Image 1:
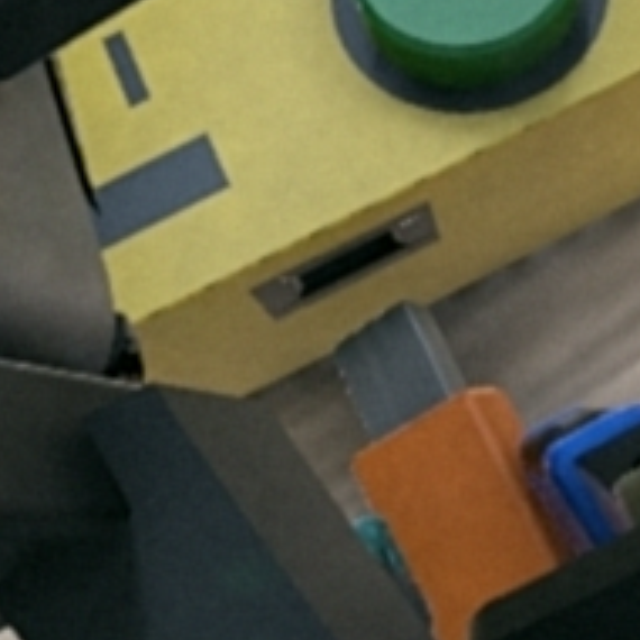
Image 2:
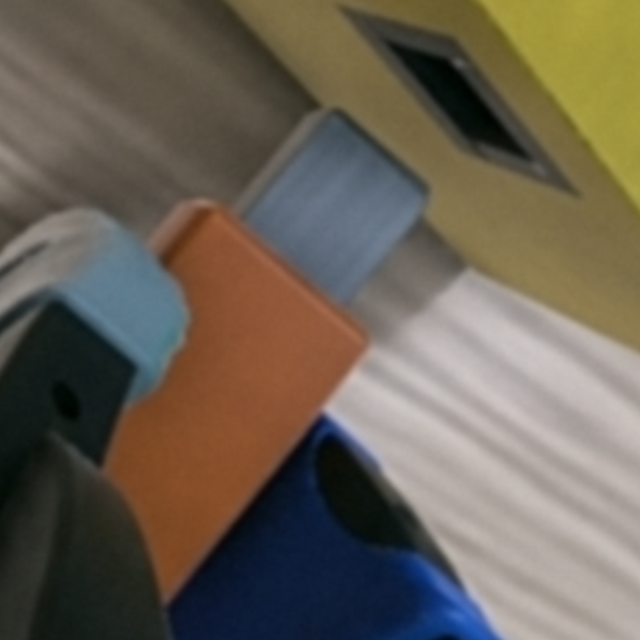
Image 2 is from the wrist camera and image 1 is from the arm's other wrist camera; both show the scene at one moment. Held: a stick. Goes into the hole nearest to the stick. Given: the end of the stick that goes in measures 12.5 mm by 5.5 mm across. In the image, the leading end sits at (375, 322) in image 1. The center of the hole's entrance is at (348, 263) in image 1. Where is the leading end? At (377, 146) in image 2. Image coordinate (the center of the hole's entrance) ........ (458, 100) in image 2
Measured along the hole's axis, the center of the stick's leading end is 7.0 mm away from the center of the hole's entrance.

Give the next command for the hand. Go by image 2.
Turn the stick 27° clockwise, as seen from its tail end. Shift the stick 3.2 mm right and 2.8 mm toward the camera. Then guide it straight in.
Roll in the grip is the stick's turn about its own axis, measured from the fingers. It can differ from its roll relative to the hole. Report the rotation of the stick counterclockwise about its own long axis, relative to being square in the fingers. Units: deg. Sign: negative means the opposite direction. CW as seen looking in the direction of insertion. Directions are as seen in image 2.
14
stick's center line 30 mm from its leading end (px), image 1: (479, 538)
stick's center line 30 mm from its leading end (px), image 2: (170, 399)
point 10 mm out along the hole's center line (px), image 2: (391, 187)
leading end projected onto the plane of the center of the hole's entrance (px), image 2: (422, 87)
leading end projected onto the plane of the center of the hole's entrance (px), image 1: (352, 274)
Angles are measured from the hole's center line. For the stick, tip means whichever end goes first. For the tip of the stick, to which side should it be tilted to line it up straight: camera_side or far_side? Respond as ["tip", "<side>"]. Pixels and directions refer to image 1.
["tip", "far_side"]
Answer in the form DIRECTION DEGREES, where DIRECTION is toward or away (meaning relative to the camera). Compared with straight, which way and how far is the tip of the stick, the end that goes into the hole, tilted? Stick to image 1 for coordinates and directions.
toward 2
